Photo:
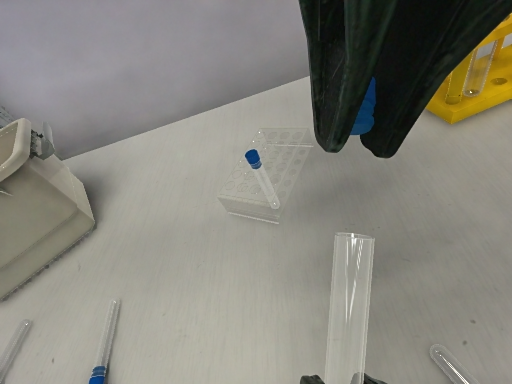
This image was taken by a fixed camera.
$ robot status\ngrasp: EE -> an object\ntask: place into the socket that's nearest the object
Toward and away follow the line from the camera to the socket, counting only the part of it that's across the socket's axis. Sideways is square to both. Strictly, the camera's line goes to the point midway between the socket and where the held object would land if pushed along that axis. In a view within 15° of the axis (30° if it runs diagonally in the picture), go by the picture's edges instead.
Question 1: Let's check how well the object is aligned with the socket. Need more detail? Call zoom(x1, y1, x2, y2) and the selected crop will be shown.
zoom(220, 80, 410, 270)
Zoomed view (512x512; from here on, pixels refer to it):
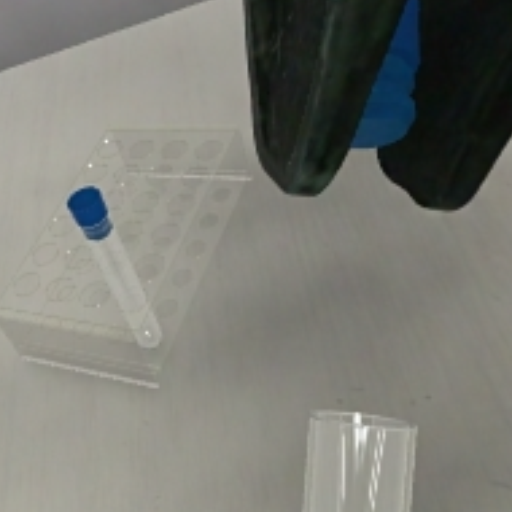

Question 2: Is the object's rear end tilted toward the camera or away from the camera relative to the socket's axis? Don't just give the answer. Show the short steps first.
Leading end at (367, 134)
10 mm back along its center line: (365, 61)
If it were straight, that would be at (373, 55)
The difference has a component of 4.3 px away from the camera
At about 3.04 px/mm, that's 4.3 / 3.04 = 1.4 mm
Its rear end leans asin(1.4 / 10) = 8° that way, so its leading end points toward the camera
So: away

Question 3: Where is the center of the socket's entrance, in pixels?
(362, 419)

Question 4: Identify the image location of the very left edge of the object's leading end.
(321, 138)

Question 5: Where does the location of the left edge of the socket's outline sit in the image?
(312, 412)

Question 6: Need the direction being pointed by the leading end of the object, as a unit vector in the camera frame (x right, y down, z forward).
[-0.05, 0.98, -0.18]

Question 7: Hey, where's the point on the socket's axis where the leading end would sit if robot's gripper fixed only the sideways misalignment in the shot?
(383, 128)

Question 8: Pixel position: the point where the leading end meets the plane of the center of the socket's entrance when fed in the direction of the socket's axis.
(346, 415)
